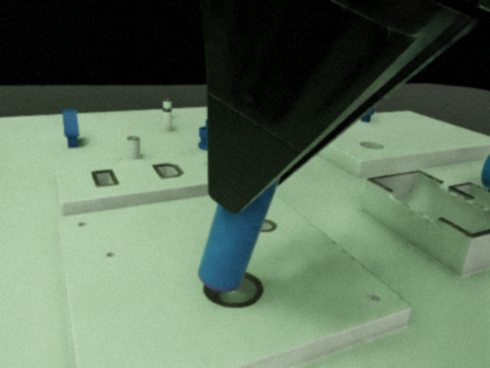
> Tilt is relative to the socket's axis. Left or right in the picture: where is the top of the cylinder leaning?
Right
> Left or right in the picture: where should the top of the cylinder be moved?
Left
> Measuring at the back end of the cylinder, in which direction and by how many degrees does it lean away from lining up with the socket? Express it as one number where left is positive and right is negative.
-12°
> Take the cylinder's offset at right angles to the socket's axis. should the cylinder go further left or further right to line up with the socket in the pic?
further right
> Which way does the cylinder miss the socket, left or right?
left
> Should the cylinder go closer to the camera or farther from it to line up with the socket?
Farther
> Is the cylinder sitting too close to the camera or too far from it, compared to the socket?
Too close
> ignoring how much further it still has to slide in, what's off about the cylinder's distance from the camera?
it's too close
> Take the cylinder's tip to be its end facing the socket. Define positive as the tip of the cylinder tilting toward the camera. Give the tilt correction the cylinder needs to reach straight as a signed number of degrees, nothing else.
6
